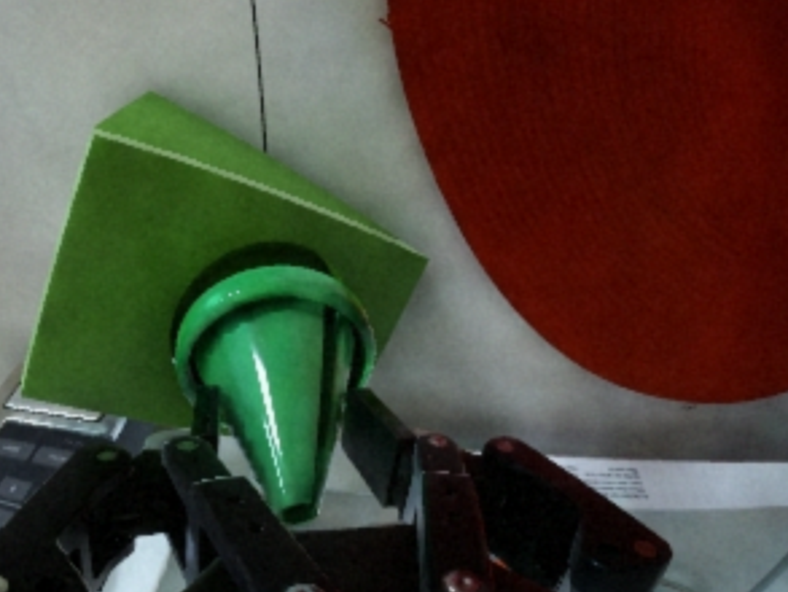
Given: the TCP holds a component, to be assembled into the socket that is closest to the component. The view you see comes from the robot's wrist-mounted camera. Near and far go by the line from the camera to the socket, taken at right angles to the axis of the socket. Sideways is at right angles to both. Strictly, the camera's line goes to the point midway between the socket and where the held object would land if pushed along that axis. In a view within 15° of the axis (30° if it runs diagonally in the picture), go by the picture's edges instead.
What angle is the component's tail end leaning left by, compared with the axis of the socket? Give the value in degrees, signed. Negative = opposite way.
16
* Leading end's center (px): [274, 349]
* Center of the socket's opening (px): [264, 332]
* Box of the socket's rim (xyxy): [170, 241, 349, 410]
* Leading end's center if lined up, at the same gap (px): [273, 345]
